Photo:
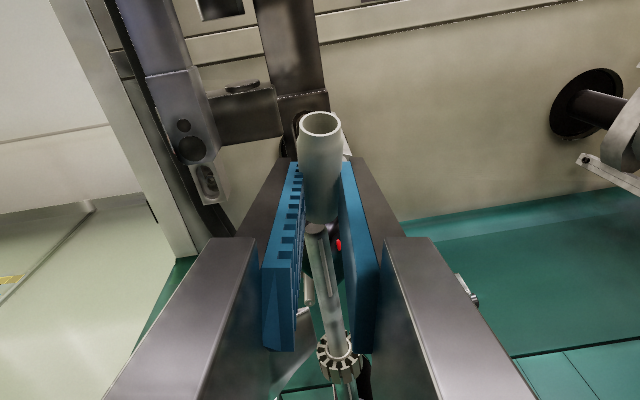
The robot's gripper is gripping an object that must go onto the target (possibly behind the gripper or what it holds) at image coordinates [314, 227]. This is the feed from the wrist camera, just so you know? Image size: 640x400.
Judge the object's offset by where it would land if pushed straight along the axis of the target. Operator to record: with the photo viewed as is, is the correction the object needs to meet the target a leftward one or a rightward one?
Leftward
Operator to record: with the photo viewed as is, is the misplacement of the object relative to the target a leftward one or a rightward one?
Rightward
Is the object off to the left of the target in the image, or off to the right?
It's off to the right.
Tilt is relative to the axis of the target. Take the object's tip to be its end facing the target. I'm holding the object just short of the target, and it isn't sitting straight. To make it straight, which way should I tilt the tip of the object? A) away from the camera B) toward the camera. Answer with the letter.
B
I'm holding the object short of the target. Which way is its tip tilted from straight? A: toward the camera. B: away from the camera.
B
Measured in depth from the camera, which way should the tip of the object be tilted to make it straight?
Toward the camera
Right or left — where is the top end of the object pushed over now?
It is pushed over to the right.
